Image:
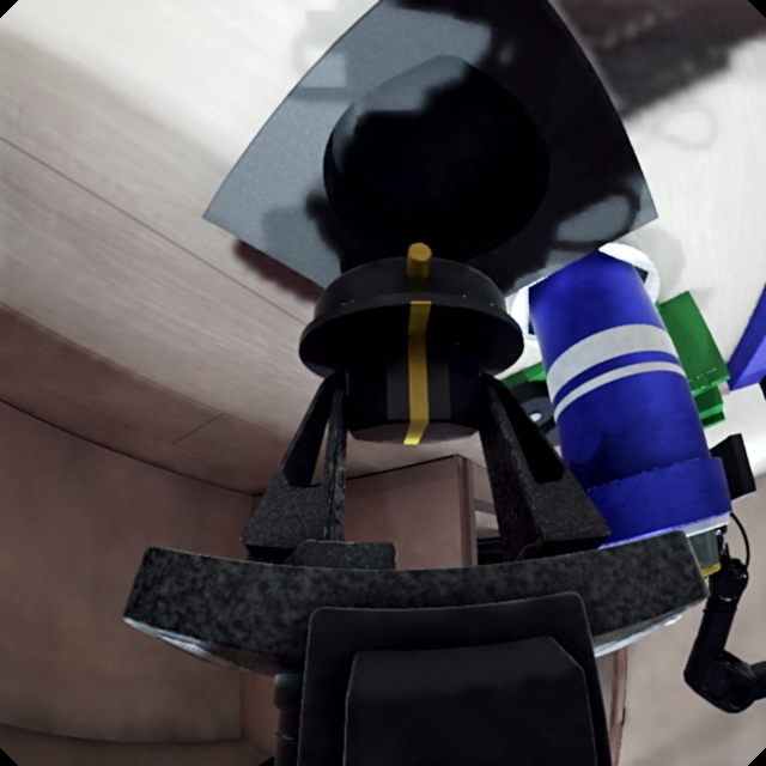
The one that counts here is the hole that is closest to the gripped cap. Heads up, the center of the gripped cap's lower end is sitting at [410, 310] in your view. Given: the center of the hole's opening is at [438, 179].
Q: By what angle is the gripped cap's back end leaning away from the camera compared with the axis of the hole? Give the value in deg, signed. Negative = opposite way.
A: 12

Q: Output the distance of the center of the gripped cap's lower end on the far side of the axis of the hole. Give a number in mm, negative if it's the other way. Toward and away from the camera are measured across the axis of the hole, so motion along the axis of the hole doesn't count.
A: 37.1

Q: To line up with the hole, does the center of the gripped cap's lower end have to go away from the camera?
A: No
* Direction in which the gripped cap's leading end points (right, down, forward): [0.00, -0.95, 0.30]
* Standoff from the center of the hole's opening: 28.6 mm
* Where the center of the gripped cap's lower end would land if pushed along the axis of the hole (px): [408, 259]
